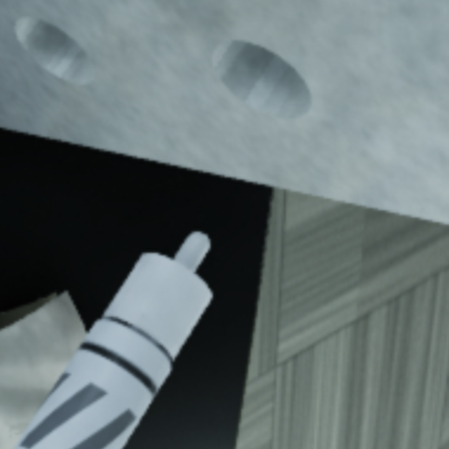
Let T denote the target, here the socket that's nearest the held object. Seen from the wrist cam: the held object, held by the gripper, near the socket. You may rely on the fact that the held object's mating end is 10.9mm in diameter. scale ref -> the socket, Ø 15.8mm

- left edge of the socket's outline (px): x=213, y=49
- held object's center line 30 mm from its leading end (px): x=87, y=417
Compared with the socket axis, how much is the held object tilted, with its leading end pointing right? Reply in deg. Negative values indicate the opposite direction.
0
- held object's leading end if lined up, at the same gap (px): x=175, y=209
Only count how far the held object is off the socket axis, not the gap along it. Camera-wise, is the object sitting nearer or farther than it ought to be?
farther
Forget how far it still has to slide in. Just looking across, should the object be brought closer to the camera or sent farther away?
closer
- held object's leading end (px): x=203, y=234
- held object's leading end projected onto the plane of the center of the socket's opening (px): x=286, y=106
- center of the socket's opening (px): x=260, y=80
